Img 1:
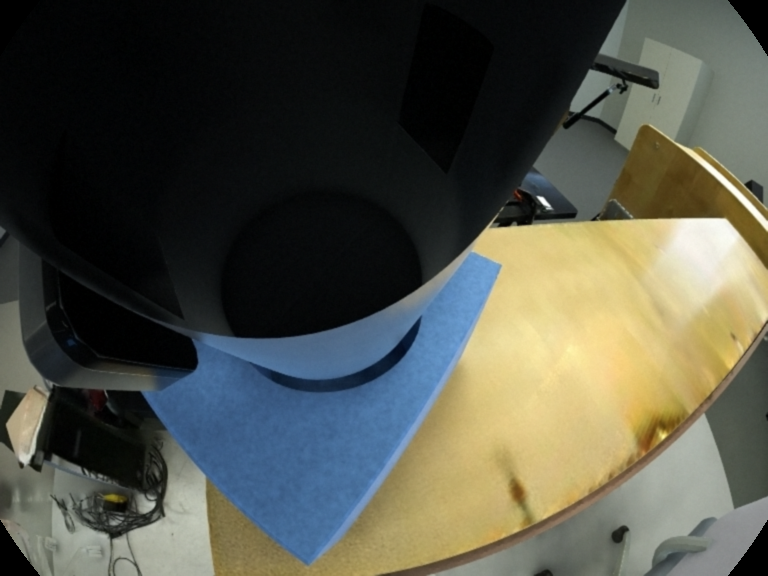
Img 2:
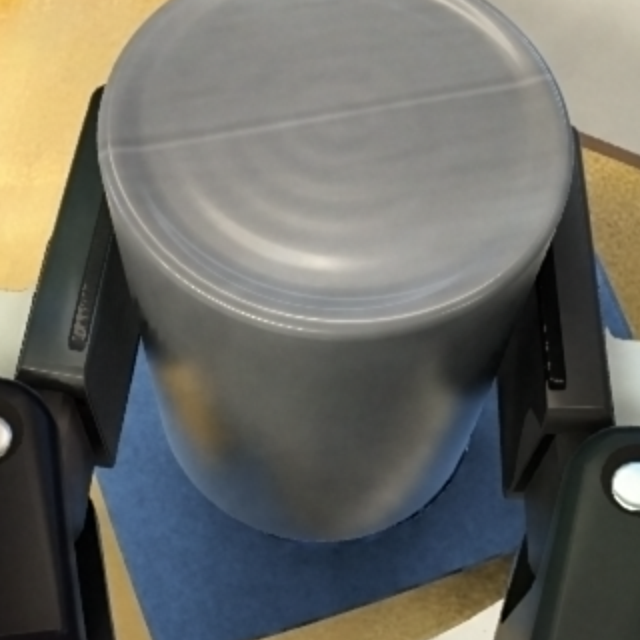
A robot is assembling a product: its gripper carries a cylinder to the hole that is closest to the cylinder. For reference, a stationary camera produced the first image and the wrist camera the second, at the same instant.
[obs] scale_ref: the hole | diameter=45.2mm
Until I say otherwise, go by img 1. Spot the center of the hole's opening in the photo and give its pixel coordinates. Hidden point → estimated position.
(324,302)
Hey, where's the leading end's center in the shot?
(318,275)
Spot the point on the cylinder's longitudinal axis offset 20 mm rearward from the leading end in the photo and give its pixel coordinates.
(303,225)
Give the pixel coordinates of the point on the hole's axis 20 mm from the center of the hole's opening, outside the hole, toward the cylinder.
(312,236)
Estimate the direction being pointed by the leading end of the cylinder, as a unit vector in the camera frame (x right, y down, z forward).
[-0.08, 0.34, 0.94]
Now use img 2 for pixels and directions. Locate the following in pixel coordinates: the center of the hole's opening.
(322,396)
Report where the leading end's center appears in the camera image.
(315,392)
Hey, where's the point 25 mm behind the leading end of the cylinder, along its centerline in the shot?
(324,310)
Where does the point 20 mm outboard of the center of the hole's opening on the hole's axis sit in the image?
(303,385)
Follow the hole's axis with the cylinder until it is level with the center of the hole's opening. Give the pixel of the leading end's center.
(324,397)
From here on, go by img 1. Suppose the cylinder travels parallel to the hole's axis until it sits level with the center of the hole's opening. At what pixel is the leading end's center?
(323,302)
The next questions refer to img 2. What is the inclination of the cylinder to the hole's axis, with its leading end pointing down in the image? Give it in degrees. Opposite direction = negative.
19
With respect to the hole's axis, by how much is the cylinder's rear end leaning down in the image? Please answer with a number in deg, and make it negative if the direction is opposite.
-19
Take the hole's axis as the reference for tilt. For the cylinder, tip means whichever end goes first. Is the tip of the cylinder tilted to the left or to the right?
The tip is tilted to the left.
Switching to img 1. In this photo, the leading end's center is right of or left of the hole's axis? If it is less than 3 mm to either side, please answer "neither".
neither
